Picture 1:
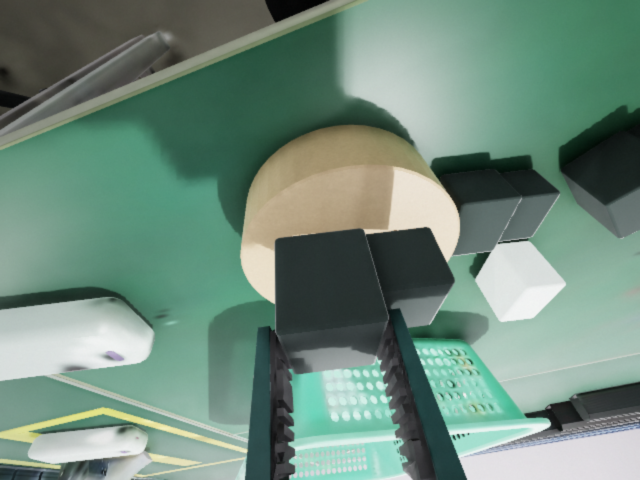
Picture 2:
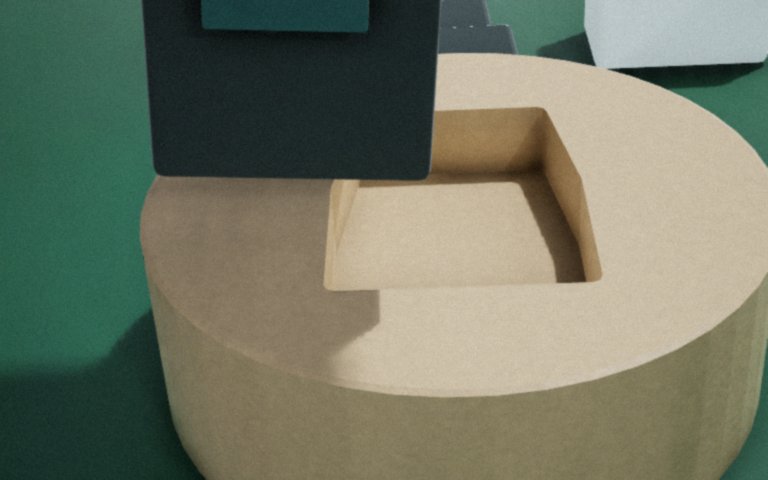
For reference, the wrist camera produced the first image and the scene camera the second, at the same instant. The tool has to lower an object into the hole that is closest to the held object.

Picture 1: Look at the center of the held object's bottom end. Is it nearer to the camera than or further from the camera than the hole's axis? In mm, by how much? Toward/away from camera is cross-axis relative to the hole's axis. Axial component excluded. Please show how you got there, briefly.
Picture 1: leading end at (352, 261), hole at (351, 260)
Picture 2: leading end at (297, 95), hole at (456, 189)
Let g be the gap along the axis, d the offset away from picture 1's camera, and s the offset to the right in picture 1
s ≈ 0.4 mm
In picture 1 it looks 0.6 mm out along the axis: 0.77 g + 0.63 d = 0.6
In picture 2 it looks -28.8 mm across the axis (right is positive): 0.98 d - 0.22 s = -28.8
Solving: g = 24.8 mm, d = -29.3 mm
So: Nearer, 29.3 mm

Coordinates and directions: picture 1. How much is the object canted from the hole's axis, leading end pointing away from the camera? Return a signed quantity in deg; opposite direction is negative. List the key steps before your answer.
If it were straight, the object would be seen about 51° from end-on
It's seen about 56° from end-on
Its tail end leans 56 - 51 = 5° further from the camera, so its leading end points nearer to the camera
So: -5

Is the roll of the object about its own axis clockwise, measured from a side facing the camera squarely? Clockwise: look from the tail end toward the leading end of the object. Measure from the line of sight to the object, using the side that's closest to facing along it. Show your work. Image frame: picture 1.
Across its leading end, its midline runs from (282, 270) to (420, 253)
Square to the camera, that would run from (285, 276) to (422, 246)
So it's rolled about 9° clockwise
So: Yes

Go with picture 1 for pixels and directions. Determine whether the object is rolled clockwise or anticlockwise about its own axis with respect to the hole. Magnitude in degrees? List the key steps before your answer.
Across its leading end, its midline runs from (282, 270) to (420, 253)
Matched to the hole, that would run from (282, 269) to (420, 254)
So it's rolled about 2° anticlockwise
So: Anticlockwise, 2°
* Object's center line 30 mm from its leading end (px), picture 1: (366, 326)
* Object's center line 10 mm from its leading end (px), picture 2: (297, 45)
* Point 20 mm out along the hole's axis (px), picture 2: (454, 99)
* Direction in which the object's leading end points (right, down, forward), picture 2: [-0.03, 0.83, 0.55]
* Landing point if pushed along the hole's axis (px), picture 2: (307, 209)
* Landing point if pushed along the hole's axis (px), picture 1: (343, 224)
